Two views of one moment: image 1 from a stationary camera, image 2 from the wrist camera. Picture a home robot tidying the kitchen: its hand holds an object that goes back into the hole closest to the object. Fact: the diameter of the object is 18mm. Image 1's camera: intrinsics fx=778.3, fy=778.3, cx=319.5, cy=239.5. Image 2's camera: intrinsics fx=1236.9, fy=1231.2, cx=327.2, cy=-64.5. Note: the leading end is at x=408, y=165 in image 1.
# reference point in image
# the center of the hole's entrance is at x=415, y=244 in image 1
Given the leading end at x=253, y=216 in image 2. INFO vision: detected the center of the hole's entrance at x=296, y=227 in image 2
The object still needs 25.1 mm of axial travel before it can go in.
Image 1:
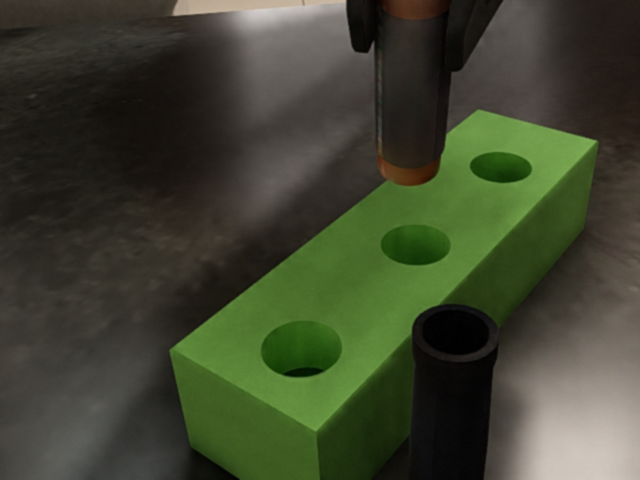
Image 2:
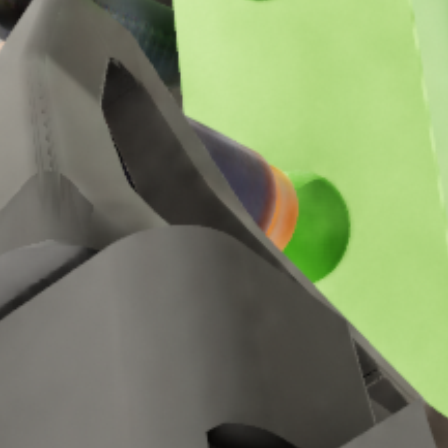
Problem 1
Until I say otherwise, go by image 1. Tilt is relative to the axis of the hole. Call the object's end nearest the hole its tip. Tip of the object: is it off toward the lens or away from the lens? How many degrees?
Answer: Away from the lens, 15°

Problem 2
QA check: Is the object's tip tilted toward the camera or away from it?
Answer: The tip is tilted 15° away from the camera.

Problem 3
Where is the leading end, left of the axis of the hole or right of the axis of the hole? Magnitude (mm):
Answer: Left, 2 mm

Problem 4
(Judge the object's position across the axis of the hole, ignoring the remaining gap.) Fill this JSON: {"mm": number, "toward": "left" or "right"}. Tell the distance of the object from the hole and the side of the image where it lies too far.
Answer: {"mm": 2, "toward": "left"}

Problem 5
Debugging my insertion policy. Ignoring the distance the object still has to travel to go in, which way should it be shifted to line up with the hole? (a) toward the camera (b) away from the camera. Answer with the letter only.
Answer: a

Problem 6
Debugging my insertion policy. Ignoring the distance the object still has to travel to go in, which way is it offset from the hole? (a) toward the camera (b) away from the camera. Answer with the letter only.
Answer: b

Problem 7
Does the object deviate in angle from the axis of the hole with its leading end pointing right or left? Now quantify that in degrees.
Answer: Left, 1°
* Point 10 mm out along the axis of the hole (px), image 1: x=416, y=214
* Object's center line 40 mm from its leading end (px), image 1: x=414, y=39
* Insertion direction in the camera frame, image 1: [0.05, 0.81, 0.58]
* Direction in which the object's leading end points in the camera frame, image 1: [0.06, 0.64, 0.77]
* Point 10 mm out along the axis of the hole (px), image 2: x=274, y=225
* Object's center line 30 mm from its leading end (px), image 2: x=136, y=164
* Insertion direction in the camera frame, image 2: [0.33, 0.26, 0.91]
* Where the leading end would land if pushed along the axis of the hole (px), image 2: x=309, y=223
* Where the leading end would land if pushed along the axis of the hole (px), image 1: x=407, y=241

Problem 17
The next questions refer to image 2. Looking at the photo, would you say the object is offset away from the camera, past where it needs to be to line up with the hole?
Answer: No
